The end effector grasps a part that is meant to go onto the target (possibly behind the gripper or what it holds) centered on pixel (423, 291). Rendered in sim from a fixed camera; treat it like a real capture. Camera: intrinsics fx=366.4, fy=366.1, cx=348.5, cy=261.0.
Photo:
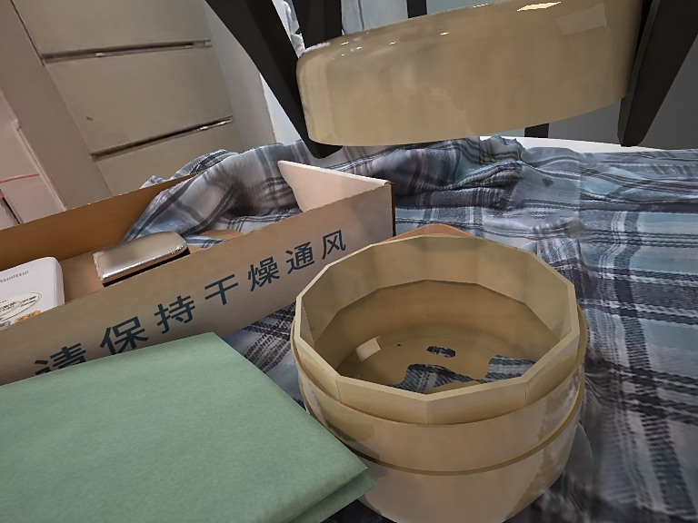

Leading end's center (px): (449, 108)
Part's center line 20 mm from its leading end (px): (446, 17)
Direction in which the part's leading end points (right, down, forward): [0.17, 0.87, 0.47]
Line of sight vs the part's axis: 82 deg
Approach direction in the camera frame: [0.16, 0.87, 0.46]
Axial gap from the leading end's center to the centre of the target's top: 39.6 mm
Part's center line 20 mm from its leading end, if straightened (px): (446, 17)
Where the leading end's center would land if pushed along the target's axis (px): (454, 244)
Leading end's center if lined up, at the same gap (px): (410, 130)
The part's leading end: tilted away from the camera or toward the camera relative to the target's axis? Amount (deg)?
Away, 1 deg
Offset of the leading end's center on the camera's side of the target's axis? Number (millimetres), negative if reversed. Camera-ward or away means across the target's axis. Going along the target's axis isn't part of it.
-25.8
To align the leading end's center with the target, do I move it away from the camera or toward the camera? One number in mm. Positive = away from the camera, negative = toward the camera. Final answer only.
-25.8
